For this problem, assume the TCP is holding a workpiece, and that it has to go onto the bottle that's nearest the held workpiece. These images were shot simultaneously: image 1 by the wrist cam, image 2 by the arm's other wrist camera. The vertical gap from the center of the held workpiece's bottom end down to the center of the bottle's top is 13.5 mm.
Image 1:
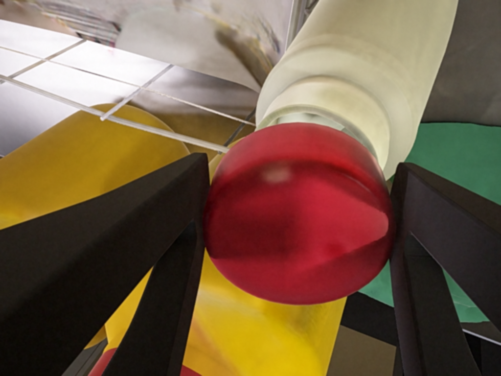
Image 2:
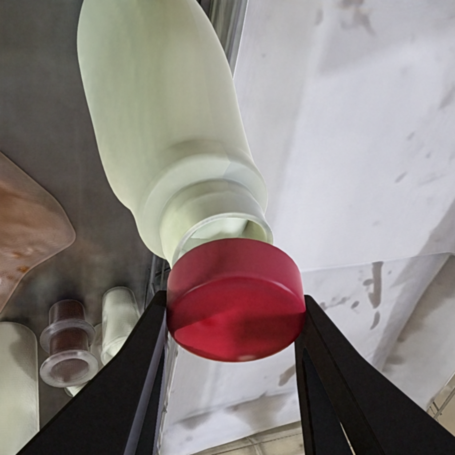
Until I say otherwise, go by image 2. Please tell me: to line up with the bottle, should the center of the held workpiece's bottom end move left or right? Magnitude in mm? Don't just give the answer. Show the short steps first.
Leading end at (234, 286), bottle at (223, 255)
Gap along the axis ≈ 13.5 mm
Pushed straight on, it lands at (221, 255)
Its miss has a component of 2.4 px left
Scale that way ≈ 3.25 px/mm
Offset = 2.4 / 3.25 = 0.7 mm
Answer: 0.7 mm right
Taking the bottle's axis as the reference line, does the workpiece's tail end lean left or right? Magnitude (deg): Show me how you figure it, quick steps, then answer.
Leading end at (234, 286)
10 mm back along its center line: (235, 313)
If it were straight, that would be at (245, 311)
The difference has a component of 10.2 px left
At about 3.67 px/mm, that's 10.2 / 3.67 = 2.8 mm
Its tail end leans asin(2.8 / 10) = 16° that way, so its leading end points right
Answer: 16 deg left
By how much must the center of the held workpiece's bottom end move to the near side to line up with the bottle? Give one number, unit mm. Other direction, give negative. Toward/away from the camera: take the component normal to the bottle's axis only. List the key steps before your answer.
Image 2: leading end at (234, 286), bottle at (223, 255)
Image 1: leading end at (296, 201), bottle at (309, 167)
Let g be the gap along the axis, d the offset away from image 2's camera, and s the offset to the right in image 2
s ≈ -0.7 mm
In image 2 it looks 9.3 mm out along the axis: 0.71 g + 0.7 d = 9.3
In image 1 it looks 7.8 mm out along the axis: 0.58 g - 0.63 d + 0.51 s = 7.8
Solving: g = 13.6 mm, d = -0.5 mm
Answer: -0.5
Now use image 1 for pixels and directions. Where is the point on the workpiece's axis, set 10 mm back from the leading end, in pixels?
(296, 230)
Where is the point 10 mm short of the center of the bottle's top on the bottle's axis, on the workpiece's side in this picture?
(297, 190)
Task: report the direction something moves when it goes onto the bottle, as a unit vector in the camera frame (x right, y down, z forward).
[0.37, -0.56, 0.74]
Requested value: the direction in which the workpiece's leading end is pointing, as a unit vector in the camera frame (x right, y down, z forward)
[0.10, -0.55, 0.83]
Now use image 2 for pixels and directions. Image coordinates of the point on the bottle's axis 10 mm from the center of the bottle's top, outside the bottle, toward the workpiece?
(233, 277)
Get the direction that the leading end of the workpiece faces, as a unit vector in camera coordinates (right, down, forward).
[-0.02, -0.66, 0.75]
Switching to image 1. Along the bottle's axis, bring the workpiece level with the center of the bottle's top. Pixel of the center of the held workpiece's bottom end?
(312, 169)
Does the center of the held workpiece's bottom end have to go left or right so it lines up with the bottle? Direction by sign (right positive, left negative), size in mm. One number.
-0.9
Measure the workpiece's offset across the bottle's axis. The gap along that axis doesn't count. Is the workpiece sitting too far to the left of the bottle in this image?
No
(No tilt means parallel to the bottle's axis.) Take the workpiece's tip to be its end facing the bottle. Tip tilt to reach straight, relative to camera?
8° toward the camera.
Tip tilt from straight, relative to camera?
8° away from the camera.
